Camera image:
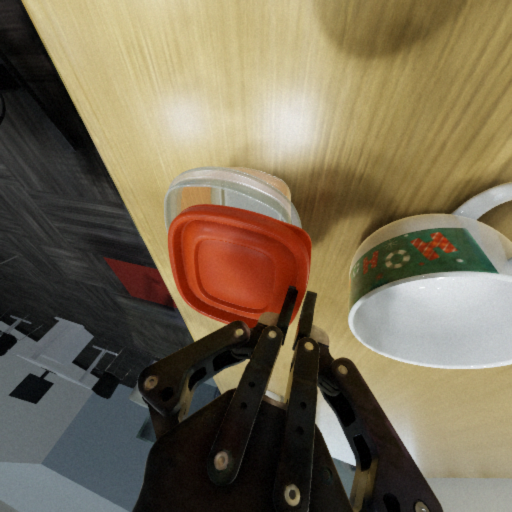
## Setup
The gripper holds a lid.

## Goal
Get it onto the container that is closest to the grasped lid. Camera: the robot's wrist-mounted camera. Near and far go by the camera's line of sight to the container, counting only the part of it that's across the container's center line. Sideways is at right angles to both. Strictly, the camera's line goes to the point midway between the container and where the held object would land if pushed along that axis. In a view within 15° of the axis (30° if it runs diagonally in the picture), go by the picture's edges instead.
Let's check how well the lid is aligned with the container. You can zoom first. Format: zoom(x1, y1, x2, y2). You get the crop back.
zoom(150, 120, 410, 380)
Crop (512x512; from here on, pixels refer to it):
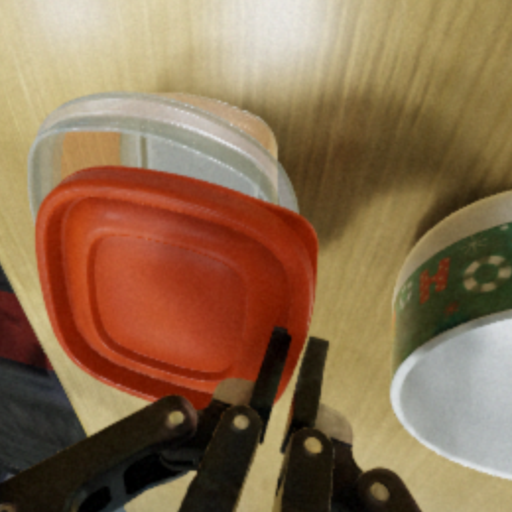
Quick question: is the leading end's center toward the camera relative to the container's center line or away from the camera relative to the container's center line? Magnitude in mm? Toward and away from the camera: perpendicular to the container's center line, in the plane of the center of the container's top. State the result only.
Away, 3 mm
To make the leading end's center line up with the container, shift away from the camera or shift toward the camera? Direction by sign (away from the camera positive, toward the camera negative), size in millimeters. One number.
-3
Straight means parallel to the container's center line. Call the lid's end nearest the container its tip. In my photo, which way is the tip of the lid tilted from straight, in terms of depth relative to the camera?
Away from the camera
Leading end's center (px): (175, 299)
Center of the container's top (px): (148, 254)
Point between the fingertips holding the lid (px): (296, 348)
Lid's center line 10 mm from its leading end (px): (166, 314)
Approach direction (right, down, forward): [0.29, -0.67, 0.68]
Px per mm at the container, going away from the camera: 1.5
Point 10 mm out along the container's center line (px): (138, 270)
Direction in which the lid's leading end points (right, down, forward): [0.30, -0.54, 0.79]
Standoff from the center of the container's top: 12 mm
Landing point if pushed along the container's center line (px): (185, 279)
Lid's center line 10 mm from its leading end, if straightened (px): (166, 316)
